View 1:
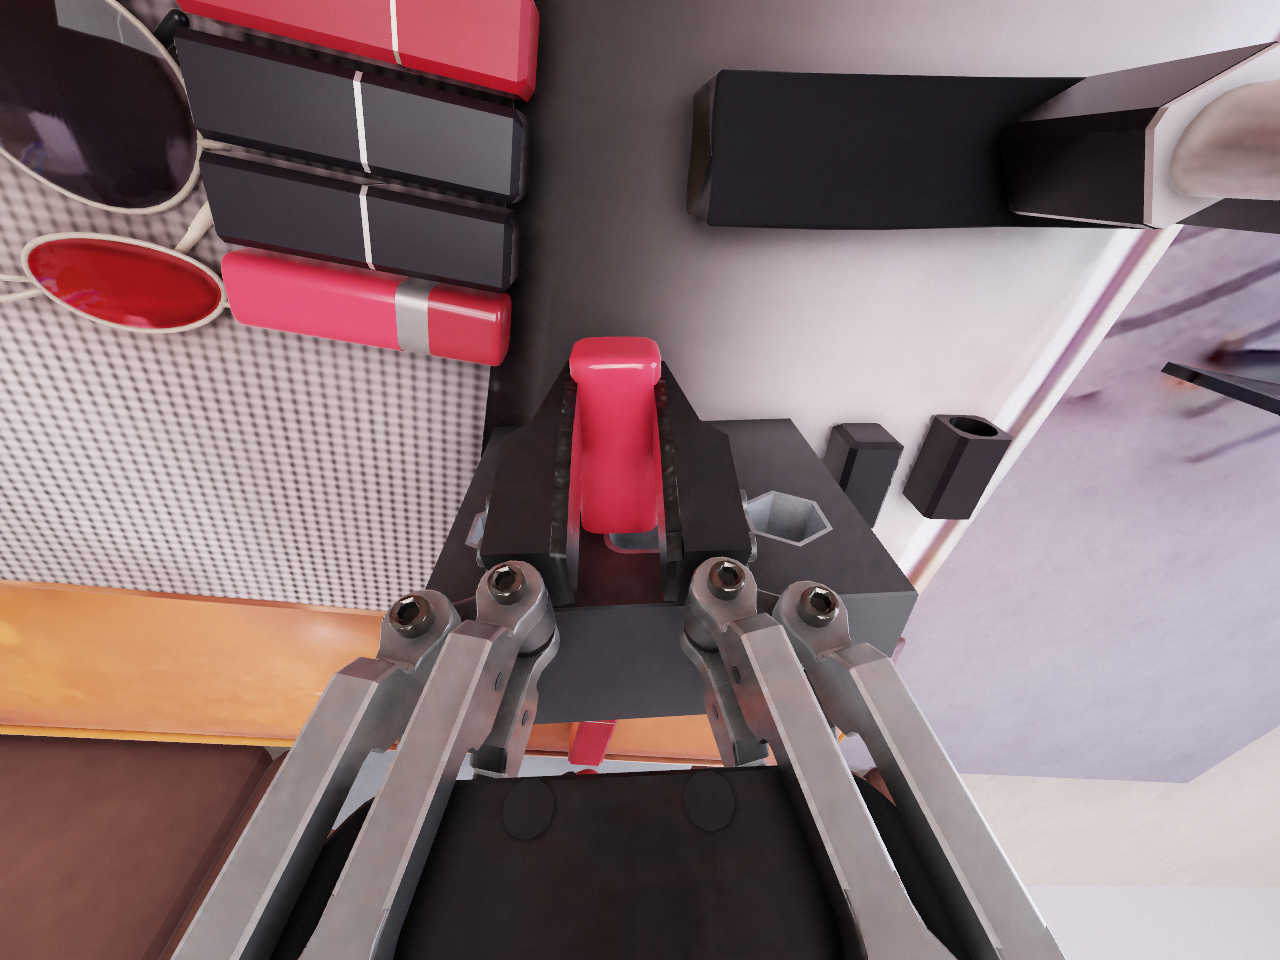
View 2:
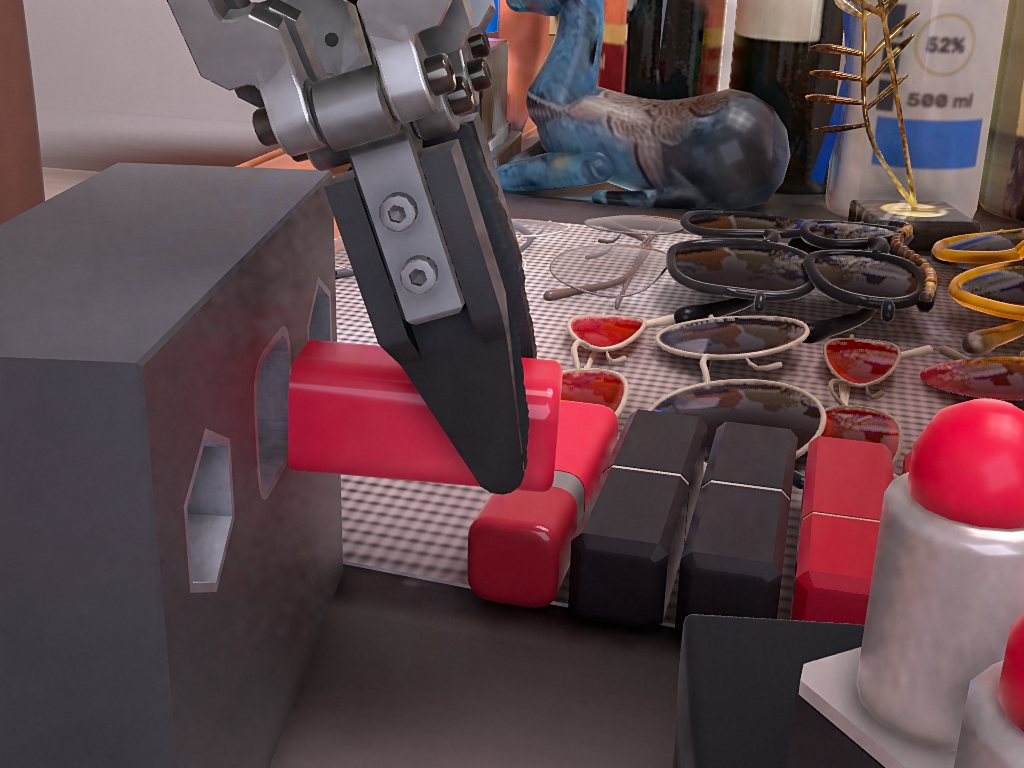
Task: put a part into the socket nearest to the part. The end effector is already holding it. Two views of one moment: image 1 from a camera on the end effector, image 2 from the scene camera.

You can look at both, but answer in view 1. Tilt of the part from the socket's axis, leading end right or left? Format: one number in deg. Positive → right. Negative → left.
-0.3
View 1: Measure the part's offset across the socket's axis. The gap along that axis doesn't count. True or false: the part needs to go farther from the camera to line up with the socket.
False
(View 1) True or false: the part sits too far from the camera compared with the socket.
True
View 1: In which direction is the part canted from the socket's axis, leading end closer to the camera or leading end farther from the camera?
Closer
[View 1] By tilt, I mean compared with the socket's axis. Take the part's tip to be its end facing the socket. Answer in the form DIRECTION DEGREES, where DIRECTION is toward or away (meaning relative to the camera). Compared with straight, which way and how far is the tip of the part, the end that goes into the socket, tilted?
toward 2.4
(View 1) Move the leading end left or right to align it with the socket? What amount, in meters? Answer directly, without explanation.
Right, 0.0086 m
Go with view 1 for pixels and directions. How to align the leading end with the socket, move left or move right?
Right
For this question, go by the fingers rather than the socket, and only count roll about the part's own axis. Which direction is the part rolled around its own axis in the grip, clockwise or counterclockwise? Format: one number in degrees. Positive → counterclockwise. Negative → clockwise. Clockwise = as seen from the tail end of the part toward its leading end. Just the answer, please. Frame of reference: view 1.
-0.5
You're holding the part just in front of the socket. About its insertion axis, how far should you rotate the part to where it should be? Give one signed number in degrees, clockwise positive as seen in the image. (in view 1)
-1.5°
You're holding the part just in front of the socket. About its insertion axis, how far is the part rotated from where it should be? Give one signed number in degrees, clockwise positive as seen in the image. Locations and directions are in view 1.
+1.5°
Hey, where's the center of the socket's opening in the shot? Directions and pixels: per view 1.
[650, 521]
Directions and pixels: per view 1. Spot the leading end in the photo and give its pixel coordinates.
[619, 510]
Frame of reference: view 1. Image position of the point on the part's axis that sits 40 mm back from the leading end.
[616, 371]
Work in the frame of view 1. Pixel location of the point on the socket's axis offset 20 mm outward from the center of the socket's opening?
[651, 460]
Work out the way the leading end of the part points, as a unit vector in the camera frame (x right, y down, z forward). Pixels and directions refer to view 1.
[0.00, 0.86, 0.51]
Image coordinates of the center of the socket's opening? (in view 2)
[275, 411]
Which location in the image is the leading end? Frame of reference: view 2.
[301, 403]
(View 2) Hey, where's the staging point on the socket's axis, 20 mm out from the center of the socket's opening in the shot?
[390, 416]
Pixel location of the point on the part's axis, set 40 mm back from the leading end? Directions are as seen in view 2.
[524, 423]
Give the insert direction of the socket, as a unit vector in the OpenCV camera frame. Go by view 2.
[-1.00, -0.04, 0.05]
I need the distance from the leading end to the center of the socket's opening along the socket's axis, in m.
0.0027 m
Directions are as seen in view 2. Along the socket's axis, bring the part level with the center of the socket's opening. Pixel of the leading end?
[286, 403]
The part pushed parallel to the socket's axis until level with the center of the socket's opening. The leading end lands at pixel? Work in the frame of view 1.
[619, 518]
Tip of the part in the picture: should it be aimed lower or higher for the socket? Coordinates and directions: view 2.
lower
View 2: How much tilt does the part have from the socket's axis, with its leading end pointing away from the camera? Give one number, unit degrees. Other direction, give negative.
-0.6
